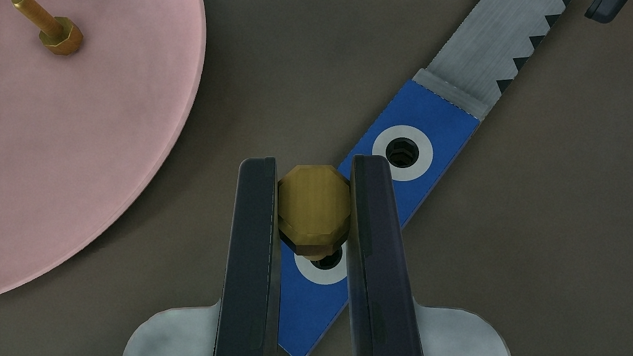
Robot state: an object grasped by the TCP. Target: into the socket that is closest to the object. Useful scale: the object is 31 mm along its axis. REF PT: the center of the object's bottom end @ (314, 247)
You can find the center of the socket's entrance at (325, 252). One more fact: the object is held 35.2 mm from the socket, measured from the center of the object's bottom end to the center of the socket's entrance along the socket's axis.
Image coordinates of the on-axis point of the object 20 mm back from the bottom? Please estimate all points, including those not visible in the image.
(314, 220)
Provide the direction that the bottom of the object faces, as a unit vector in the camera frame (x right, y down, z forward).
[0.00, 0.43, 0.90]
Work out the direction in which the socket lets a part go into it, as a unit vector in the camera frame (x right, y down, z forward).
[0.12, 0.29, 0.95]
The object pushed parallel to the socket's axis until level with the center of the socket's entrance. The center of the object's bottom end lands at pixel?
(327, 261)
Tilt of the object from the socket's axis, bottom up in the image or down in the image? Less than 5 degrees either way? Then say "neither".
down
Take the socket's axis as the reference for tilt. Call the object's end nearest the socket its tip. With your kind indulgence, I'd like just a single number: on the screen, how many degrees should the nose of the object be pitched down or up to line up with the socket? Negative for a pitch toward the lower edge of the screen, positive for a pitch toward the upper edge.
+8.4°
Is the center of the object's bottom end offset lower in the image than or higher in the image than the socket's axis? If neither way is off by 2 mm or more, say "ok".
lower
